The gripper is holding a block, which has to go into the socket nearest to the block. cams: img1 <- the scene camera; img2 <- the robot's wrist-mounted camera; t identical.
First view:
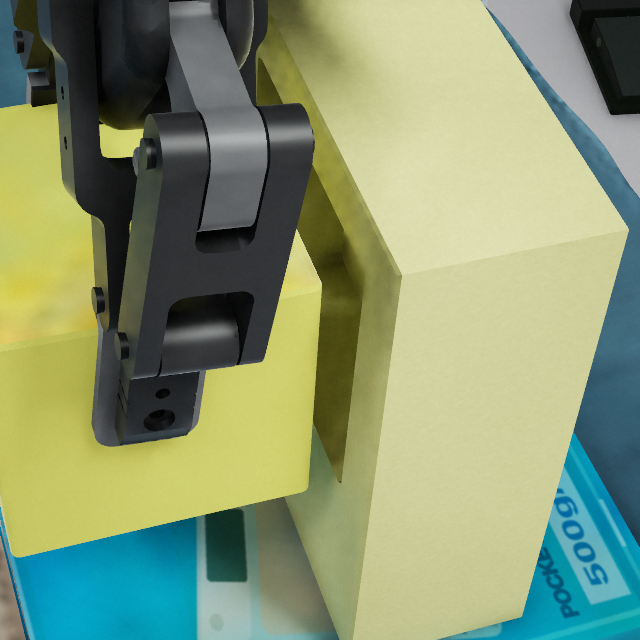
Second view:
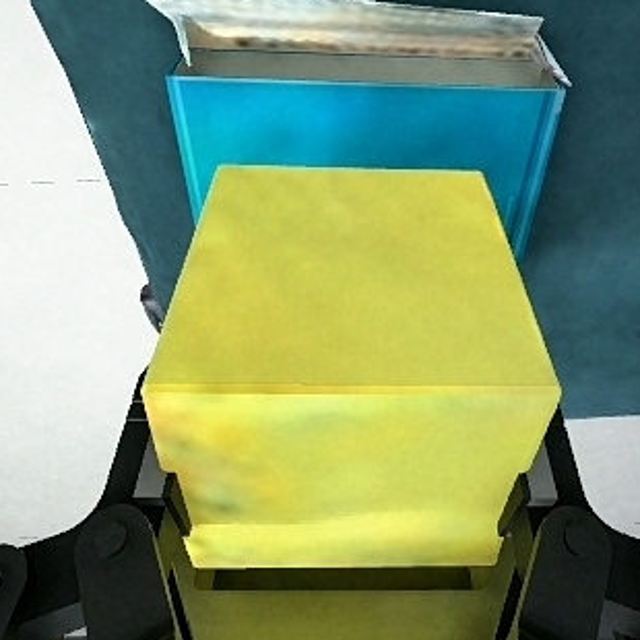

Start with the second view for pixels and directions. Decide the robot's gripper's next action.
It's lined up and straight, so push it straight in.

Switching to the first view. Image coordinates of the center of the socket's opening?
[300, 272]

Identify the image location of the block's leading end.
[271, 280]

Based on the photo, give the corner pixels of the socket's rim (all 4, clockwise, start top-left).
[258, 52], [365, 274], [341, 489], [250, 272]

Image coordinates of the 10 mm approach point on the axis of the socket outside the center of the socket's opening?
[258, 281]

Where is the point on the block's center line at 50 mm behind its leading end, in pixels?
[56, 325]

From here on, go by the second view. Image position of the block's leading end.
[346, 435]

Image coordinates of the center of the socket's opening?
[346, 449]

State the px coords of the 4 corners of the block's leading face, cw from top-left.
[239, 338], [454, 341], [495, 569], [192, 571]

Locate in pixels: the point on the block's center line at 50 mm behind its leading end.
[352, 315]

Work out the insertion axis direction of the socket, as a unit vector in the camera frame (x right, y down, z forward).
[-0.04, 0.79, 0.61]

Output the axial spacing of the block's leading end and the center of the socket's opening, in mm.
7.1 mm

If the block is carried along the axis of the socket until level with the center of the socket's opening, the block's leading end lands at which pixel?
[346, 448]

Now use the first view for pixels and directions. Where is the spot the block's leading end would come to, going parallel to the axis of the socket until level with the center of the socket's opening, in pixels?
[300, 274]

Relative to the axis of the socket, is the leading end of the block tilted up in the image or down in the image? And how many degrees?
up, 1°

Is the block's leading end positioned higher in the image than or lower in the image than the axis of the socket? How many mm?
lower, 0.4 mm
